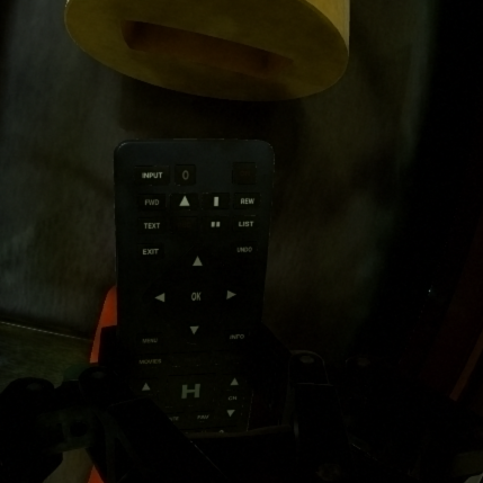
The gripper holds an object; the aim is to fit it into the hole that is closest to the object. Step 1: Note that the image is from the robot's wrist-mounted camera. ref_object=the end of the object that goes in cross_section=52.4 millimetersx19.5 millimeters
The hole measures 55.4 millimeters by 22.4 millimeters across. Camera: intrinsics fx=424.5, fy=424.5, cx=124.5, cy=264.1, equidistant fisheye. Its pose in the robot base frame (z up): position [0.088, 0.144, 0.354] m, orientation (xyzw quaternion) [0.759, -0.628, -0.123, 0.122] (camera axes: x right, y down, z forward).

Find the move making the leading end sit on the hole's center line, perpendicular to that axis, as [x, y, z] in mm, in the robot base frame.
[2.4, 2.1, 8.6]
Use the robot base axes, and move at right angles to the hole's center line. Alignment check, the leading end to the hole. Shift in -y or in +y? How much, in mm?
+y, 2.1 mm
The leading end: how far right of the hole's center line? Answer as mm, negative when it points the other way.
0.9
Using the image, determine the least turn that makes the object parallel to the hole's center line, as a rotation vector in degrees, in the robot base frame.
[-3, 12, -11]
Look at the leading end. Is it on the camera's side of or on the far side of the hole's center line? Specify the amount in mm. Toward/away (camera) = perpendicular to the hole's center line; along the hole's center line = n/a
far side, 9.2 mm
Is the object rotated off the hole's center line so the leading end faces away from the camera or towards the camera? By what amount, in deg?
towards, 13°
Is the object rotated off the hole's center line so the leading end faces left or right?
left
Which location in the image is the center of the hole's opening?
[204, 50]
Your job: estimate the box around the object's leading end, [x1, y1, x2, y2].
[119, 137, 266, 140]
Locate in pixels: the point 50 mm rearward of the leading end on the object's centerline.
[190, 281]
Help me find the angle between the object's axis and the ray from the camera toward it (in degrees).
89°
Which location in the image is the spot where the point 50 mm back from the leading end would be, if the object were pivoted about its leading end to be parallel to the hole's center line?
[164, 285]
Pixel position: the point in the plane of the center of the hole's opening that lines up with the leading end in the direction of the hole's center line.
[205, 61]
